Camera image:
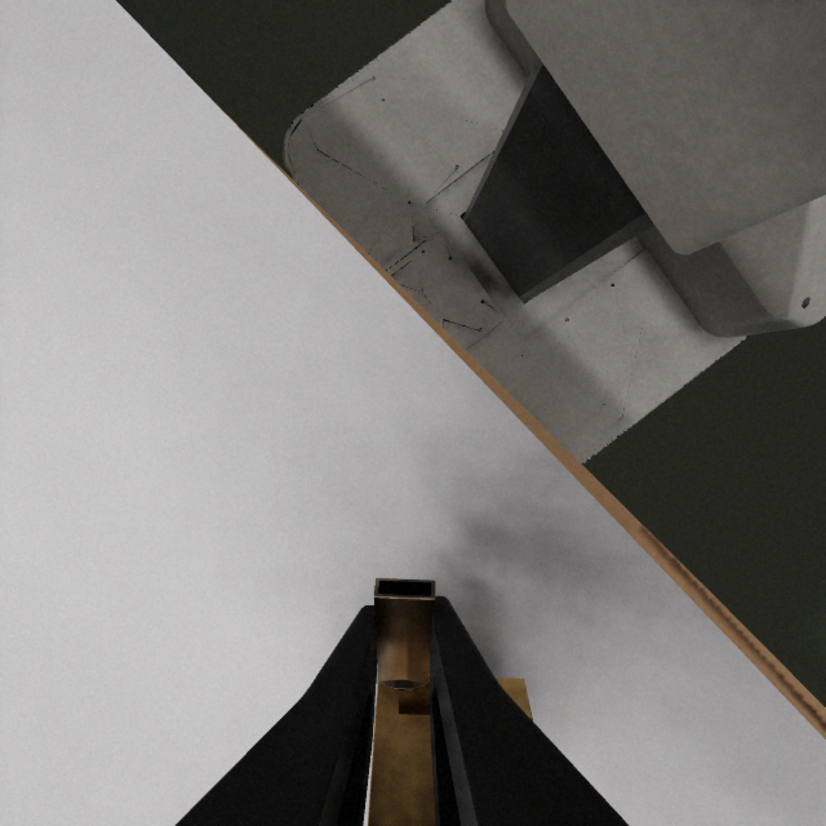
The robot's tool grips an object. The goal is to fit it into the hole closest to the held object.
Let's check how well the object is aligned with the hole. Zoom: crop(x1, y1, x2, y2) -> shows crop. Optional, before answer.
crop(300, 560, 520, 780)
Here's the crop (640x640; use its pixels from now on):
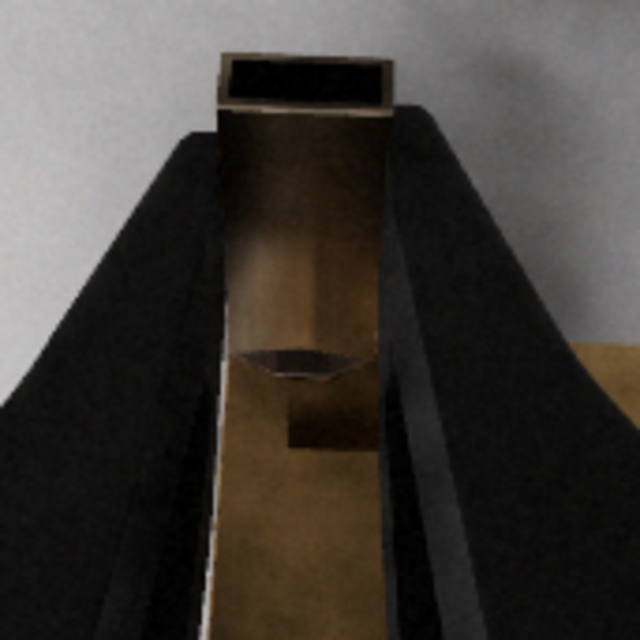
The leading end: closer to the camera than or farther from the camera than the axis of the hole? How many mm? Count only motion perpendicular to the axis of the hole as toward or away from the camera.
Farther, 3 mm
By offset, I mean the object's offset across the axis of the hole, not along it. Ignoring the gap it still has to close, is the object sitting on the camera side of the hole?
No
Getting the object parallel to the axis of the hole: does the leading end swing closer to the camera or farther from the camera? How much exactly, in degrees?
Closer, 9 degrees
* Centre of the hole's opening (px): (368, 414)
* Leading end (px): (302, 353)
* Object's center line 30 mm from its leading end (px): (305, 144)
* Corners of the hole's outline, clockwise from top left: (287, 377), (447, 380), (452, 452), (285, 449)
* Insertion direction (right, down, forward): [-0.03, 0.89, 0.45]
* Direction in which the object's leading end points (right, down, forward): [-0.02, 0.81, 0.59]
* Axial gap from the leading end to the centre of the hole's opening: 2 mm
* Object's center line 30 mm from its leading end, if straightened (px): (310, 87)
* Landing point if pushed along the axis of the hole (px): (302, 372)
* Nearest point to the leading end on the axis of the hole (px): (369, 395)
